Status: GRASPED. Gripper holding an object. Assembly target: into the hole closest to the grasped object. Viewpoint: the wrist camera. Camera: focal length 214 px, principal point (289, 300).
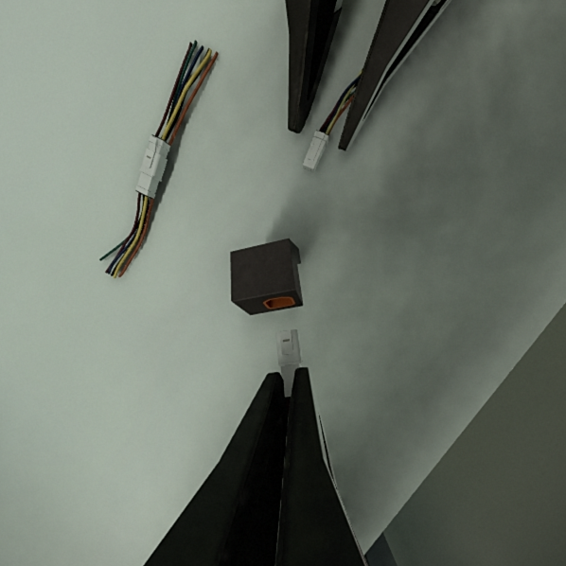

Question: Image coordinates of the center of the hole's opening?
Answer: (279, 303)
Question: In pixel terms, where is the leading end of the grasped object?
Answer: (287, 332)
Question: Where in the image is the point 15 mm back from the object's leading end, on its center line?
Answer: (291, 367)
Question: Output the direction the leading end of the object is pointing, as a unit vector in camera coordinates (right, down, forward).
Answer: [-0.11, -0.93, 0.34]
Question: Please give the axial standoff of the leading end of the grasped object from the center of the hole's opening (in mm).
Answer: 14 mm
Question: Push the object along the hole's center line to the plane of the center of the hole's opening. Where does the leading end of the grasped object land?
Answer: (284, 302)
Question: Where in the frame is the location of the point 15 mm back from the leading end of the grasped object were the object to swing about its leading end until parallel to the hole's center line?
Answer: (291, 367)
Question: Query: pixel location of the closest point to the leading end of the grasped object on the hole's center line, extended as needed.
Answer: (282, 332)
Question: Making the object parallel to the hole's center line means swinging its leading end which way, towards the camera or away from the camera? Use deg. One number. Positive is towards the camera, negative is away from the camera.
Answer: -1
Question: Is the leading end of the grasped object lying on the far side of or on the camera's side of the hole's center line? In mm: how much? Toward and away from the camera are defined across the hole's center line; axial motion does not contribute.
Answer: 0 mm
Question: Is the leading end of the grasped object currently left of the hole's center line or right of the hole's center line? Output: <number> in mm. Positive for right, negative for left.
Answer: 2
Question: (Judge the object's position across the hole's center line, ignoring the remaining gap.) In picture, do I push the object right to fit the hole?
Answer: No
